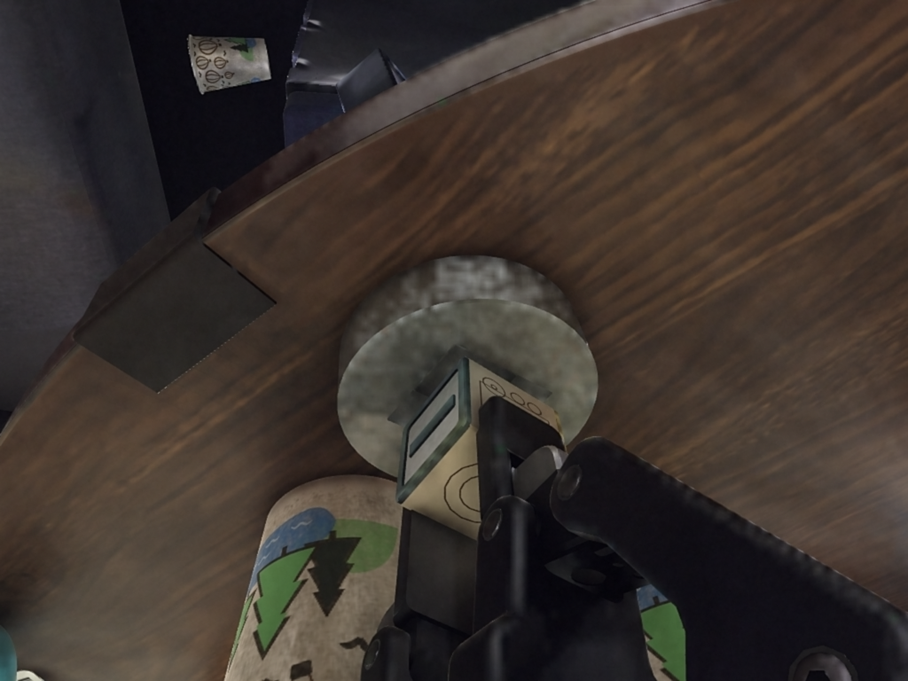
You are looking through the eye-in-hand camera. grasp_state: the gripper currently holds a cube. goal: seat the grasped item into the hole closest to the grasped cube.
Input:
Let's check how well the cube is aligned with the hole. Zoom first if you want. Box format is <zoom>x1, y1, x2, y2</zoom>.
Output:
<zoom>340, 240, 620, 520</zoom>
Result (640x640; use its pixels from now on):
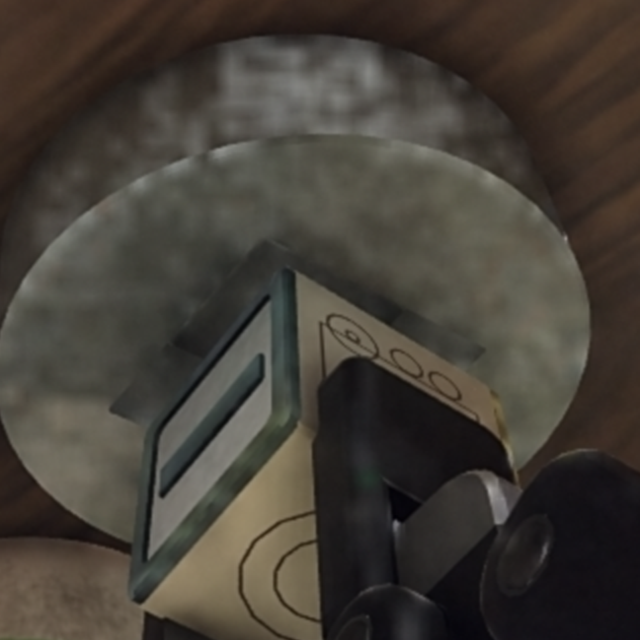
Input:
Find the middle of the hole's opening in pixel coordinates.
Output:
[297, 380]
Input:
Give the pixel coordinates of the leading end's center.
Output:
[319, 410]
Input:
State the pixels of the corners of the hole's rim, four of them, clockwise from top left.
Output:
[262, 235], [488, 349], [326, 502], [106, 411]
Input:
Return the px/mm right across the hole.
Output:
8.2
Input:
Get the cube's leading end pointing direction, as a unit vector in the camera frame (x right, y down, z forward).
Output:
[0.00, -0.49, 0.87]
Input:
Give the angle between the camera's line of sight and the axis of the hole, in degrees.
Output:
46 degrees
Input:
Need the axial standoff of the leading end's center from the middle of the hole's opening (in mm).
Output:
5.5 mm
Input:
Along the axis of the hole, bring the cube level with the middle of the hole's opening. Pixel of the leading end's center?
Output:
[313, 377]
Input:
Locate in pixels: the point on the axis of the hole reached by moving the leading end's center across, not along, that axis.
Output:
[302, 413]
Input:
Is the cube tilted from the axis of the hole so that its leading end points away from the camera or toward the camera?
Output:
Away
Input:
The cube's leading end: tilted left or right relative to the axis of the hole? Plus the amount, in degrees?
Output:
Right, 4 degrees
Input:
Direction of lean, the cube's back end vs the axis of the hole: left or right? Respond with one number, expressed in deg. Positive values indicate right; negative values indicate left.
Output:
-4
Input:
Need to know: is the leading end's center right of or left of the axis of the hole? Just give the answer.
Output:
Right
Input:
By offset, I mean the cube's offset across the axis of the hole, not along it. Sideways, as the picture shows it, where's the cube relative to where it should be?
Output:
Too far right
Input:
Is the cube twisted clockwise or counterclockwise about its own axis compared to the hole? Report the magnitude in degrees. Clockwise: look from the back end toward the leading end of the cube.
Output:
Counterclockwise, 1 degree
